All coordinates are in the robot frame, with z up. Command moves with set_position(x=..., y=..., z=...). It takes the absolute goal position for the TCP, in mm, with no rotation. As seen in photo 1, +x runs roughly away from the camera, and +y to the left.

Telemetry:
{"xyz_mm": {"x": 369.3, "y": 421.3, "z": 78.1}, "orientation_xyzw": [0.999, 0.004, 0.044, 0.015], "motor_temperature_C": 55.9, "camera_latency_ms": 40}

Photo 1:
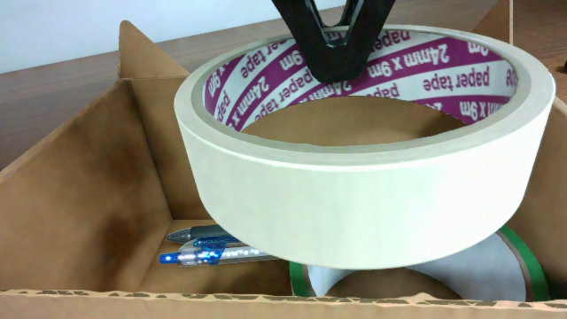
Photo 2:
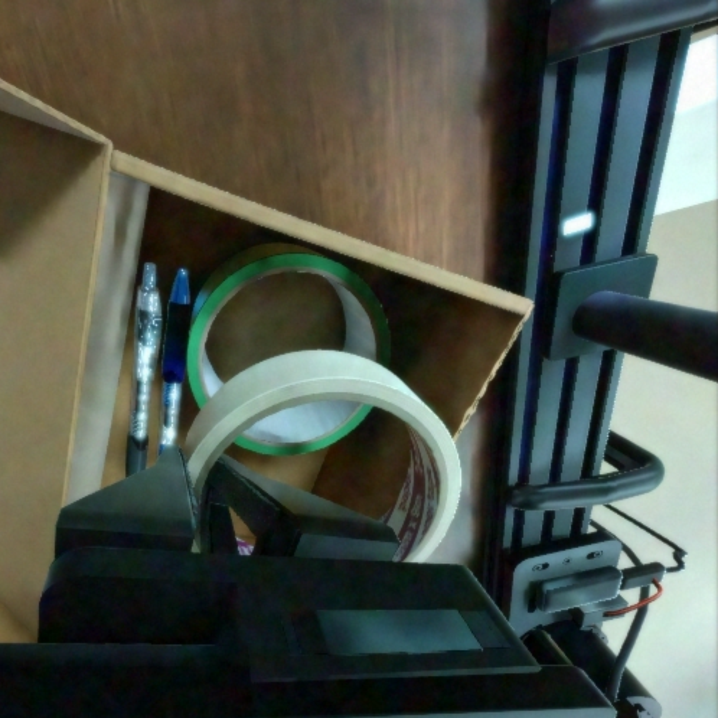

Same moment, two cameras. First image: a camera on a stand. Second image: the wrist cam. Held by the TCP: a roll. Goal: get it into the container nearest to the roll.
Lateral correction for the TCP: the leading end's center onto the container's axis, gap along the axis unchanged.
set_position(x=384.9, y=440.9, z=78.1)
